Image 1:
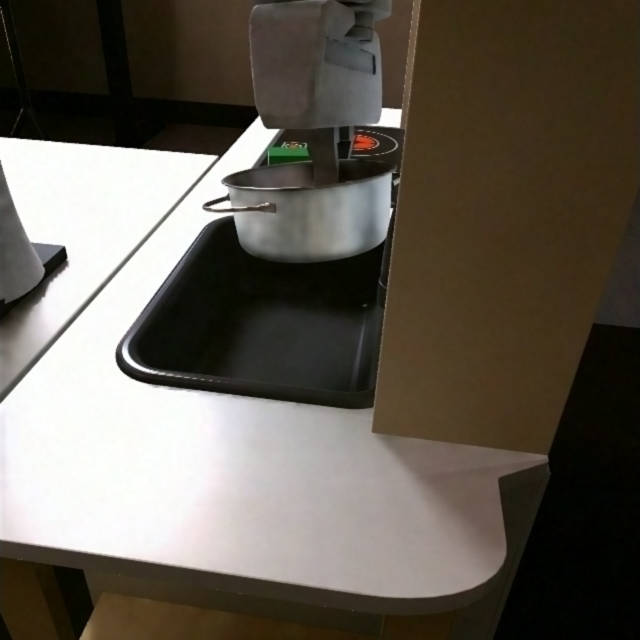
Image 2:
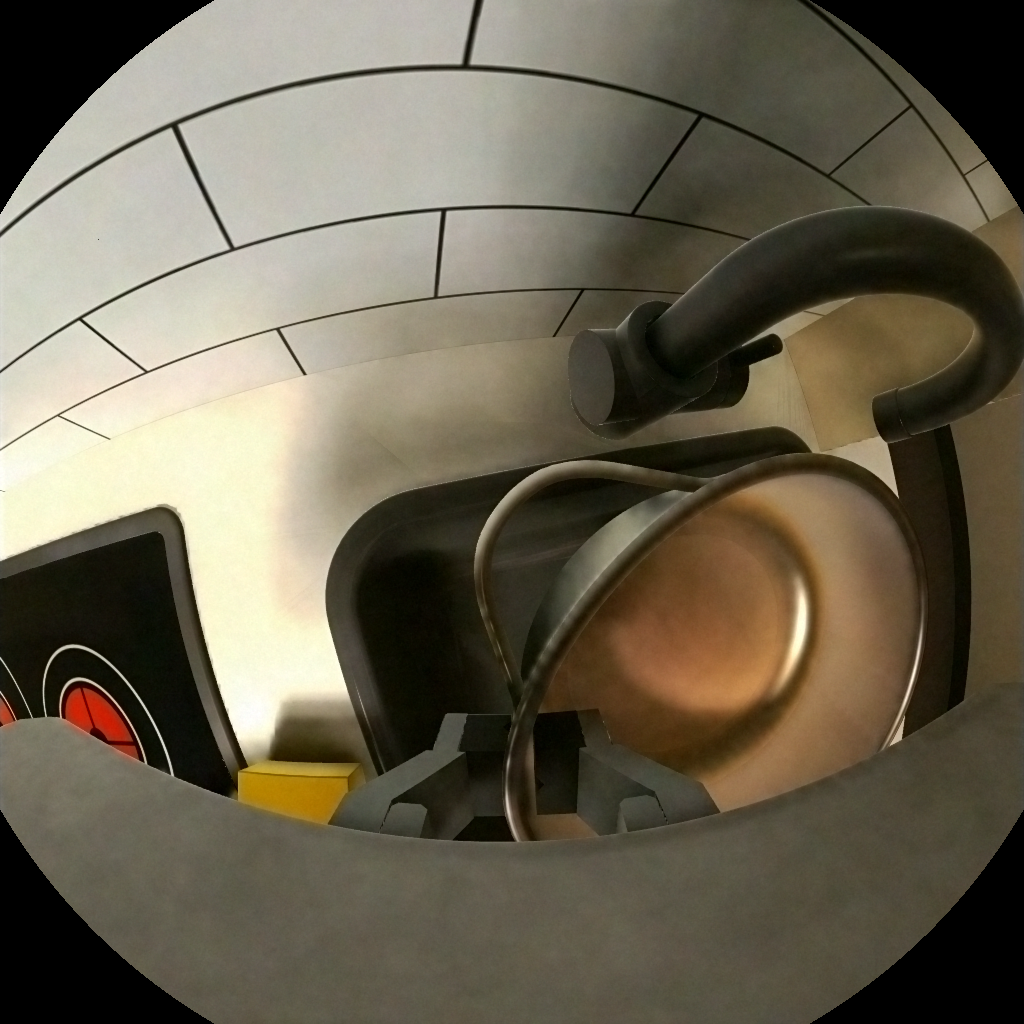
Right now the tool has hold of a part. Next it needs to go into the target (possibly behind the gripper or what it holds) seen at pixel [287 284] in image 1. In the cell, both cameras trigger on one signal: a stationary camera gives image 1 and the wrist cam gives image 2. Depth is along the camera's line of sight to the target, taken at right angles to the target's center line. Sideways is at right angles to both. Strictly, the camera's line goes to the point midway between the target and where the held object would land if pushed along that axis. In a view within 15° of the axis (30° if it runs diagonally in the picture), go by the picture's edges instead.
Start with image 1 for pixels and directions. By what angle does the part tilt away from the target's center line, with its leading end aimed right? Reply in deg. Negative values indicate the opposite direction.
6
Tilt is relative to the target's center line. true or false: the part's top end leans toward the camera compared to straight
false
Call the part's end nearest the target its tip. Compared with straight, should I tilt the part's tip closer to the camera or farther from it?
Farther from the camera.
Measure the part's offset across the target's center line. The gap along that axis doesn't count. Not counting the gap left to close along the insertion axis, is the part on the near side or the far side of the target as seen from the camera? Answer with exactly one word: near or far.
far
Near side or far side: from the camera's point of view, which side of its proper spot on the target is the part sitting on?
Far side
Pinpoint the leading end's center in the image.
(315, 245)
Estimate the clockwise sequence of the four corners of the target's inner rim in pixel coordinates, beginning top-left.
(222, 214), (402, 231), (390, 397), (116, 364)
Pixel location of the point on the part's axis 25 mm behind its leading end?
(312, 211)
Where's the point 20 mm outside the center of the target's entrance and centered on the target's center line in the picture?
(287, 260)
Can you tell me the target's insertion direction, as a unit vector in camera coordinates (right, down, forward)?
[-0.04, 0.84, 0.54]
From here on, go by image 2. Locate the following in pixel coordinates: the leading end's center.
(684, 653)
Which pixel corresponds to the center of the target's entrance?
(680, 667)
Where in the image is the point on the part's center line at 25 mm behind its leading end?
(722, 687)
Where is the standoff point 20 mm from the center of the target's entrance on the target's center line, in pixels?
(710, 679)
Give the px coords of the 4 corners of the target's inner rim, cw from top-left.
(333, 534), (808, 437), (839, 710), (458, 899)
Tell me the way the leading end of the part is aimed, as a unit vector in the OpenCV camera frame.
[-0.06, -0.07, 1.00]
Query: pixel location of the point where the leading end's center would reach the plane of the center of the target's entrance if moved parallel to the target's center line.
(644, 639)
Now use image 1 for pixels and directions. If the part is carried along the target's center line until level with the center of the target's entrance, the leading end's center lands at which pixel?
(313, 277)
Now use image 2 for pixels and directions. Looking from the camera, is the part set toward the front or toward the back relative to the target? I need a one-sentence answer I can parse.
It is set toward the front.
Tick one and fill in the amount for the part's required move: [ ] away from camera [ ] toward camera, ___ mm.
Away from camera, 22.0 mm
